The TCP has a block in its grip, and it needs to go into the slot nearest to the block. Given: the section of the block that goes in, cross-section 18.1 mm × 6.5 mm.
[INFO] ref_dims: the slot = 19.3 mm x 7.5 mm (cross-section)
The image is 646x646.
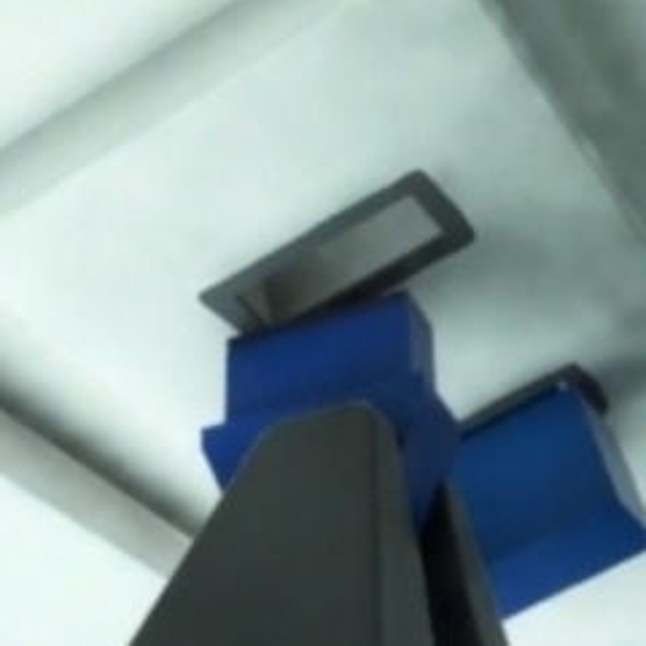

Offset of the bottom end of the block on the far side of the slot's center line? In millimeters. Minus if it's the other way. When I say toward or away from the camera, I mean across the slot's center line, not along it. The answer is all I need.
4.8
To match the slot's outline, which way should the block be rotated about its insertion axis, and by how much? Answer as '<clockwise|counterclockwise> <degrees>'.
counterclockwise 6
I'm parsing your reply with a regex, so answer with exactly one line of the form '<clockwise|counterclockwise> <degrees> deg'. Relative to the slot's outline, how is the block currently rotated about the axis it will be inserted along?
clockwise 6 deg
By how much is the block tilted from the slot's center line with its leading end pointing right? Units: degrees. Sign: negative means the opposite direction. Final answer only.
12
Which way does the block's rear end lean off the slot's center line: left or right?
Left
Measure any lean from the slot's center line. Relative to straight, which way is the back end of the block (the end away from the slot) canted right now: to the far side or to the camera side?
Far side
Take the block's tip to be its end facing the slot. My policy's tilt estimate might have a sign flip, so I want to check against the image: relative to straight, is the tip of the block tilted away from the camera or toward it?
The tip is tilted toward the camera.
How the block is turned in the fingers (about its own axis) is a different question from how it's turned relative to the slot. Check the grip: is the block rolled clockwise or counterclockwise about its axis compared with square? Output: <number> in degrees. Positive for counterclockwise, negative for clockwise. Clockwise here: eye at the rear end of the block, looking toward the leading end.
-5
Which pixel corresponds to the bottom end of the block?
[329, 332]
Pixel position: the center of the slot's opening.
[340, 266]
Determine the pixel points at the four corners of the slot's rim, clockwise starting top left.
[231, 296], [411, 192], [448, 237], [274, 335]
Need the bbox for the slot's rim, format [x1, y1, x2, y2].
[231, 192, 448, 335]
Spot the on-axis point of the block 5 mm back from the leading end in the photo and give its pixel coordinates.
[329, 377]
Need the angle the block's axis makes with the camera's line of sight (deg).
54
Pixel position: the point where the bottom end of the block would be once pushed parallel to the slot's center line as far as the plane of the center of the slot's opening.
[322, 307]
